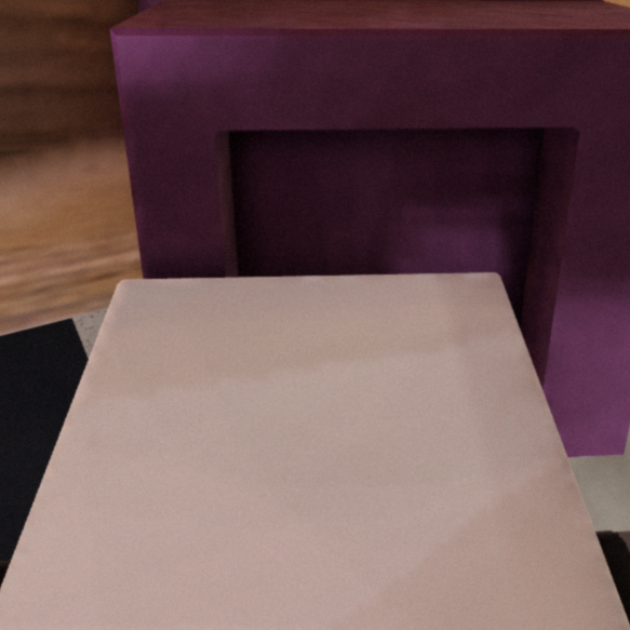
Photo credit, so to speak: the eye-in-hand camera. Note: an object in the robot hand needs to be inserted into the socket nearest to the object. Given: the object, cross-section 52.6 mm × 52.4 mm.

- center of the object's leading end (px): x=315, y=401
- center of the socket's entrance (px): x=395, y=289
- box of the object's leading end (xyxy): [117, 269, 500, 505]
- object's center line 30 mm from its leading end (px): x=315, y=600
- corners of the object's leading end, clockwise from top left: x=117, y=276, x=500, y=269, x=460, y=493, x=168, y=505
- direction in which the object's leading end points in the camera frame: [-0.07, -0.54, 0.84]
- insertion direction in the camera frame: [-0.08, -0.38, 0.92]
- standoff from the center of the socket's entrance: 10 mm
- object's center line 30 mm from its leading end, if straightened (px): x=316, y=573
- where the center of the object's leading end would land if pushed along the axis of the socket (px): x=314, y=361

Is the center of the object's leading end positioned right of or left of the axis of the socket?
left

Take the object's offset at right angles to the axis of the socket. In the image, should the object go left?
No

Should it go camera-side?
Yes.

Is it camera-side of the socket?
No.

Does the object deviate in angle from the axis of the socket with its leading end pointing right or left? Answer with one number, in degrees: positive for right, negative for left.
1

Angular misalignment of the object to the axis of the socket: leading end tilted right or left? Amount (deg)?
right, 1 degree

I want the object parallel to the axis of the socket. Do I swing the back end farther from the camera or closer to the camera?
closer

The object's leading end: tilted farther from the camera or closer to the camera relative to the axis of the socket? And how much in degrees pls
closer, 10 degrees
